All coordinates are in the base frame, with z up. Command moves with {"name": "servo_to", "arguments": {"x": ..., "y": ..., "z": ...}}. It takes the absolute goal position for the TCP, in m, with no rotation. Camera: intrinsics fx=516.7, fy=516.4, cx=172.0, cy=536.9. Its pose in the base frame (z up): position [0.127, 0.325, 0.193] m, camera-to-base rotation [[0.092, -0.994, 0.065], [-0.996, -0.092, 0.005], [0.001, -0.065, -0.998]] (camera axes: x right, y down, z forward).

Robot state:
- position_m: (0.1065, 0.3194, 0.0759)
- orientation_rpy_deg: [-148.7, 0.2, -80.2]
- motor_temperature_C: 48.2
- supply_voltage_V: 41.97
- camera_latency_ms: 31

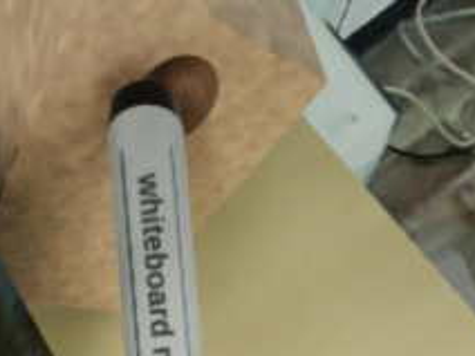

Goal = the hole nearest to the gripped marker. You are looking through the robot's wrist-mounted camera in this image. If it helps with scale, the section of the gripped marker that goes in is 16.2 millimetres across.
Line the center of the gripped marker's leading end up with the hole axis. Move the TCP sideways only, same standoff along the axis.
{"name": "servo_to", "arguments": {"x": 0.1098, "y": 0.3116, "z": 0.0698}}
